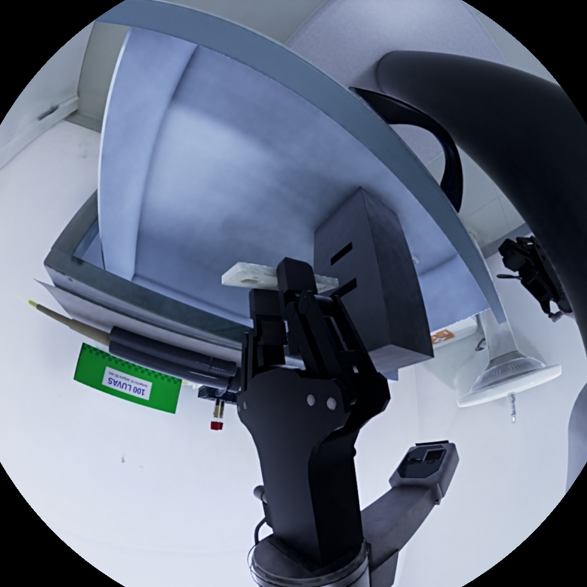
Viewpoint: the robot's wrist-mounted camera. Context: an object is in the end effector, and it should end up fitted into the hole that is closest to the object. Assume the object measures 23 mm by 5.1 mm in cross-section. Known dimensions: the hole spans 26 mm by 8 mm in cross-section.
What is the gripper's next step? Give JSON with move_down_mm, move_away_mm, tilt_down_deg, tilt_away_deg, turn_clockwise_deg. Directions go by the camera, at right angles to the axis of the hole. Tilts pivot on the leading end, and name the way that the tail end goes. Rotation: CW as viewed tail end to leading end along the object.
{"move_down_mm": -2.6, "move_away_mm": 0.8, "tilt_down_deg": -11, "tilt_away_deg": 15, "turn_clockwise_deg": -11}

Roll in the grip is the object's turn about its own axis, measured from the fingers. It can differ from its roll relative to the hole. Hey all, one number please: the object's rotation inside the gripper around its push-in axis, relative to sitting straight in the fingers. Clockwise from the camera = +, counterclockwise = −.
11°

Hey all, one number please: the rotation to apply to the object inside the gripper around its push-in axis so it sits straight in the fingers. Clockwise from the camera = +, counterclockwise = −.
-11°

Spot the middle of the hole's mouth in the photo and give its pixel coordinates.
(343, 290)

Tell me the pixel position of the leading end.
(326, 287)

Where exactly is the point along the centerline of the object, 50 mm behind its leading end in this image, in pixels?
(260, 278)

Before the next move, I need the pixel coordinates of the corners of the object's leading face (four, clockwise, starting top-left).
(314, 287), (339, 278), (340, 286), (315, 294)

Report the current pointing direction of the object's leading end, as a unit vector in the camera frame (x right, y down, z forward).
[0.79, 0.08, 0.60]

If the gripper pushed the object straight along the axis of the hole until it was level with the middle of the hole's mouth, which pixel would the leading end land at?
(342, 294)

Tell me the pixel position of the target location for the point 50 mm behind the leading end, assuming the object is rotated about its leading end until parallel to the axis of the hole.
(258, 258)
